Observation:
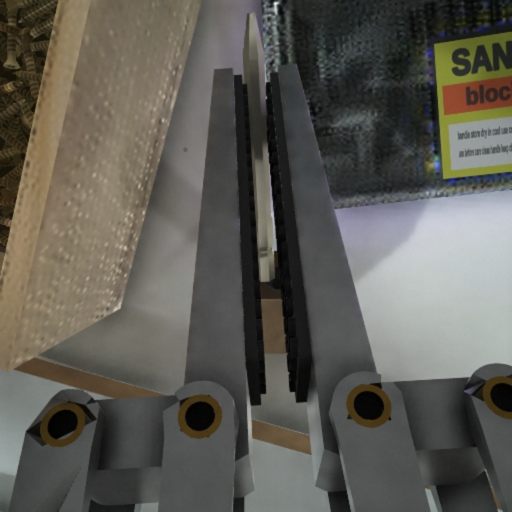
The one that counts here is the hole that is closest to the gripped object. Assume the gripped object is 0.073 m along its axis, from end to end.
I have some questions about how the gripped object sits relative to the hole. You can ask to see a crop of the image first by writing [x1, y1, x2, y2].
[190, 190, 330, 330]
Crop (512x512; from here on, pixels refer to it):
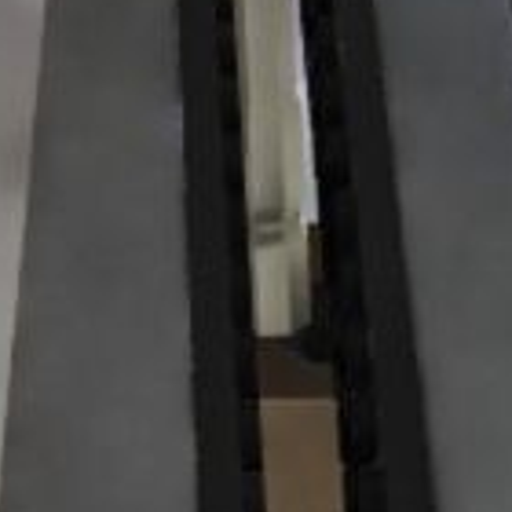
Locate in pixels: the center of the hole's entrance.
(332, 321)
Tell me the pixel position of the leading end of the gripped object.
(274, 315)
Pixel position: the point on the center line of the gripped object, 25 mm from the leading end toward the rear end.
(259, 39)
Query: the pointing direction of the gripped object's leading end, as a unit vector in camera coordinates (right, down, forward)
[0.05, 0.86, 0.51]
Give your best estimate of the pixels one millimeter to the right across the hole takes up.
12.0
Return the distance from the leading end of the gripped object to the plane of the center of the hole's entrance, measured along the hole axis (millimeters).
1 mm
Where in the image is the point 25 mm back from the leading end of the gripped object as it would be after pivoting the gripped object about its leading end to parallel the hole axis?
(288, 82)
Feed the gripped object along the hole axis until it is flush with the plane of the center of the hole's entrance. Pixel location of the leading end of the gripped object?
(273, 322)
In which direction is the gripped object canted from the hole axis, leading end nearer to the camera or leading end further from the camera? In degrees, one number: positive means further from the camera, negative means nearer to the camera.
-13.6
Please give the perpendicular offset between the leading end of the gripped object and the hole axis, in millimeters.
5 mm
